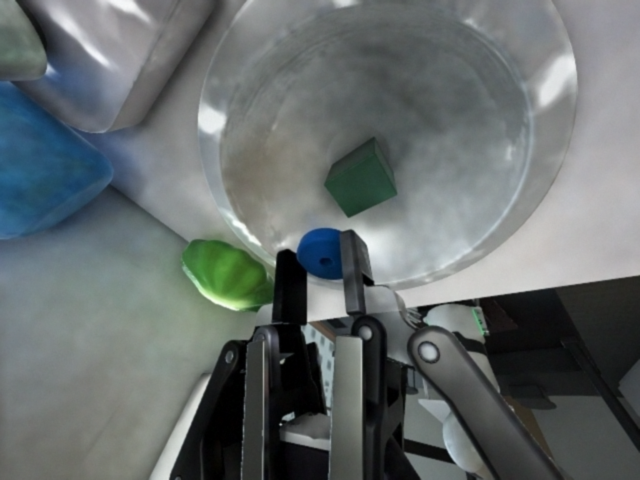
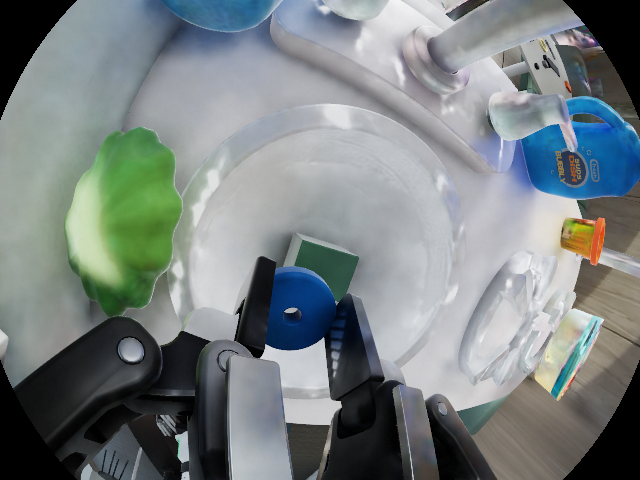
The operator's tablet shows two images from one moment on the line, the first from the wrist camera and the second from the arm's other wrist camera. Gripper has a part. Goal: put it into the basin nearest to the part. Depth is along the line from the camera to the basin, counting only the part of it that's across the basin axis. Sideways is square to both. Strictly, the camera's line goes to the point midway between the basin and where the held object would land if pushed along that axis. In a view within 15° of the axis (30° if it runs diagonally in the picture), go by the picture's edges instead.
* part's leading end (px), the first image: (329, 249)
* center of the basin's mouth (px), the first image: (353, 208)
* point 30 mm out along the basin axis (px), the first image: (351, 248)
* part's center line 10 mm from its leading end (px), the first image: (326, 262)
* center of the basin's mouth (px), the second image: (342, 283)
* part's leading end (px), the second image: (289, 304)
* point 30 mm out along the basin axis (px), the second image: (368, 314)
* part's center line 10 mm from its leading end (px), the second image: (292, 316)
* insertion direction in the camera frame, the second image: [-0.23, -0.21, 0.95]
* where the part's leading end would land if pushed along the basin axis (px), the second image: (287, 295)
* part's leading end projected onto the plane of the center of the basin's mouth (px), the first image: (331, 238)
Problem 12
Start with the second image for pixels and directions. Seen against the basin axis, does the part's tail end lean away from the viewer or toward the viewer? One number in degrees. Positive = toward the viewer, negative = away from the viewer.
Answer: +1
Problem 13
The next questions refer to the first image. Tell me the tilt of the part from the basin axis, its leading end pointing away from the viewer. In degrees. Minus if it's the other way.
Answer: -1
